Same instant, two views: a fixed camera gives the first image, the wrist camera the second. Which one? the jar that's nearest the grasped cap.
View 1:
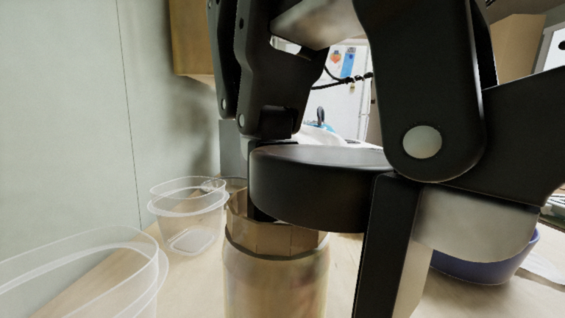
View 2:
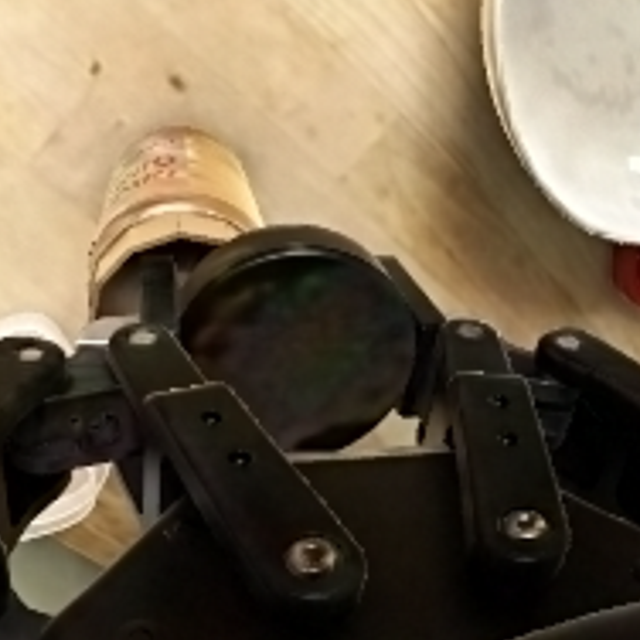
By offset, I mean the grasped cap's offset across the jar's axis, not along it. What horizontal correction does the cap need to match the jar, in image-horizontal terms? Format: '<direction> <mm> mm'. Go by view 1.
left 16 mm

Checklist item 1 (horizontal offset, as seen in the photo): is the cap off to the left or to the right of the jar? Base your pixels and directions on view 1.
Right

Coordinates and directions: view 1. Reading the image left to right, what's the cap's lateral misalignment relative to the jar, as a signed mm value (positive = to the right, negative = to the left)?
+16 mm

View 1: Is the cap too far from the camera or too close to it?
Too close to the camera, by 13 mm.

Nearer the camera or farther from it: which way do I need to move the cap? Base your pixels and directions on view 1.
Farther from it.

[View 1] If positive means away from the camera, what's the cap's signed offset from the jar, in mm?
-13 mm
